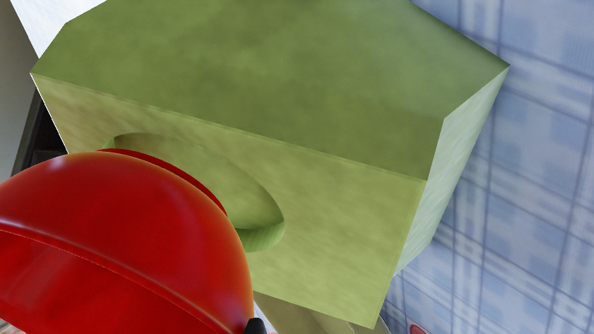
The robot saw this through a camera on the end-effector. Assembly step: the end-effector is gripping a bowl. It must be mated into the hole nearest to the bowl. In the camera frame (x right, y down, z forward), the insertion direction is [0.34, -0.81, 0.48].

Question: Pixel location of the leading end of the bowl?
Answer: (155, 199)
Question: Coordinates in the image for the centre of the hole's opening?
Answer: (190, 198)
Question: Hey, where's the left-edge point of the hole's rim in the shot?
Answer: (100, 153)
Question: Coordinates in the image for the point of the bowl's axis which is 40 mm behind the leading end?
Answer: (103, 301)
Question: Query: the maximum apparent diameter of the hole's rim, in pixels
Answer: 200 px
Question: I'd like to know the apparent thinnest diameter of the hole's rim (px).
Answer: 91 px
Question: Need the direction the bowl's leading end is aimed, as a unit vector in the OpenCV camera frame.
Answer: [0.33, -0.81, 0.49]
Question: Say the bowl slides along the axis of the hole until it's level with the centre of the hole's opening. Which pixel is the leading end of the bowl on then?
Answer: (179, 154)
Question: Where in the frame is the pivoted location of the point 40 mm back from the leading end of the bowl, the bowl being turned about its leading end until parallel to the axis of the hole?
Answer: (101, 301)
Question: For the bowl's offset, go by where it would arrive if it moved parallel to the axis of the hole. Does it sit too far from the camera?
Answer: No.
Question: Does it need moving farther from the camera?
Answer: Yes.
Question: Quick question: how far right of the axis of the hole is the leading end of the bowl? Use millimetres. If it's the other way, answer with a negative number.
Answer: -11.5
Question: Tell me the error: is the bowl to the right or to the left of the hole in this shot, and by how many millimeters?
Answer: To the left, 11.5 millimeters
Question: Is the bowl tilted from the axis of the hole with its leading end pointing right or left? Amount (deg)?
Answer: 0 degrees
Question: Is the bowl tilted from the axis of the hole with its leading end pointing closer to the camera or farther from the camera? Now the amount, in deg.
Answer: Farther, 1 degree
